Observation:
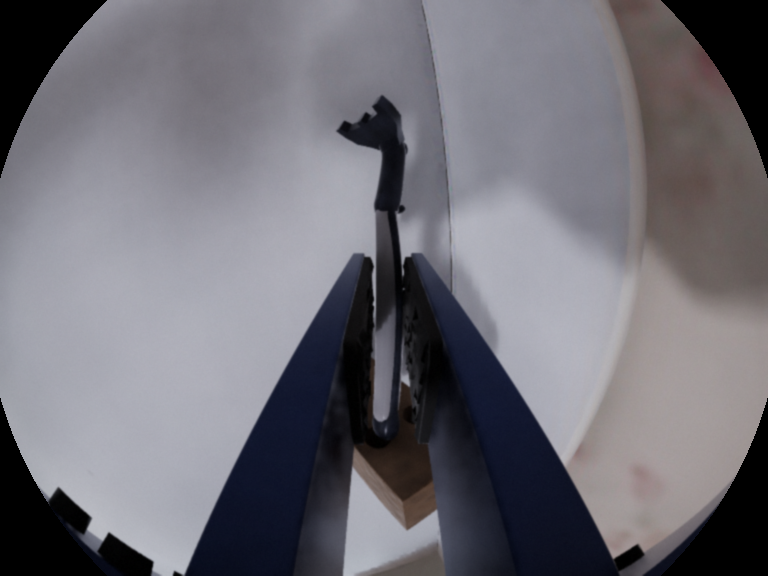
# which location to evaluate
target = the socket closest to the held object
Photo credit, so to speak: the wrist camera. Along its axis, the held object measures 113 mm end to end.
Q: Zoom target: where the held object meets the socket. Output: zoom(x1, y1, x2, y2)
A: zoom(340, 330, 470, 460)
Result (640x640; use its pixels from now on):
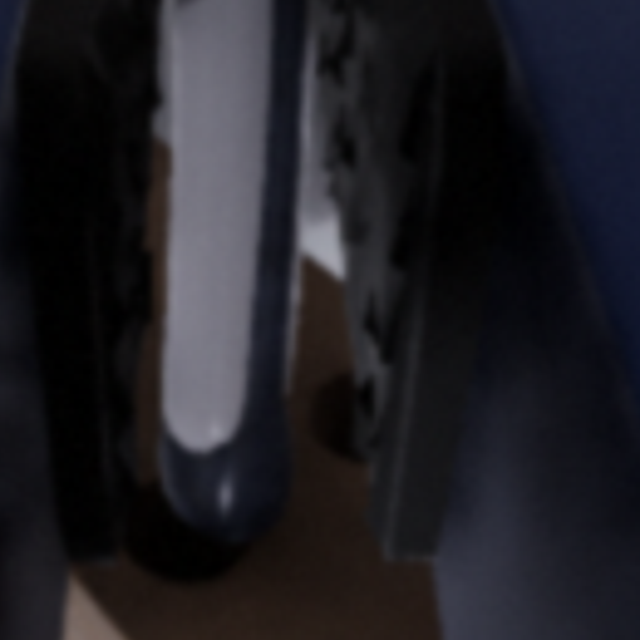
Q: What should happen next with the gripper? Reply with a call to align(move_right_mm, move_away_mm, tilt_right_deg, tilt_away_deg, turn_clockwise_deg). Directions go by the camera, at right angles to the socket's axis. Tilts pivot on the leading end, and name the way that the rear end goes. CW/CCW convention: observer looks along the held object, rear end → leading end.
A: align(-3.5, 0.9, -8, -12, 0)
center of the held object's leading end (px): [226, 514]
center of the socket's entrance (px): [183, 527]
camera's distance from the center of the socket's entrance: 11.2 cm
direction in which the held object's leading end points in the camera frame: [0.00, 0.99, 0.13]
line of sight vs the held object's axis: 52°
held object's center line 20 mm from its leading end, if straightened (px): [197, 336]
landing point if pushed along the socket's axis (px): [229, 528]
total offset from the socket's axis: 3.6 mm
